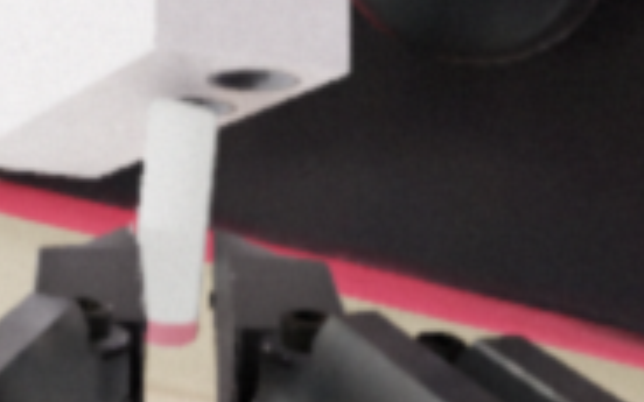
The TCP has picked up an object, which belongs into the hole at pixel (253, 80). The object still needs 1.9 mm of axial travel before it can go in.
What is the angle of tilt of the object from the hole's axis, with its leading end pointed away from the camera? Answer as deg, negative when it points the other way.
-15

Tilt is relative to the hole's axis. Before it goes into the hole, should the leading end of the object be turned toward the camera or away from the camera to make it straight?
away

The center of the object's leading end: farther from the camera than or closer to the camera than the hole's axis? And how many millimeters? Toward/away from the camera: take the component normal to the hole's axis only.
Farther, 6.3 mm
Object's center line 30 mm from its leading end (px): [163, 313]
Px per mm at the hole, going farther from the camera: 1.7
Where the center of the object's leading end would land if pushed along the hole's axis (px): [185, 89]
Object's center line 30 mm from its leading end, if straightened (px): [181, 317]
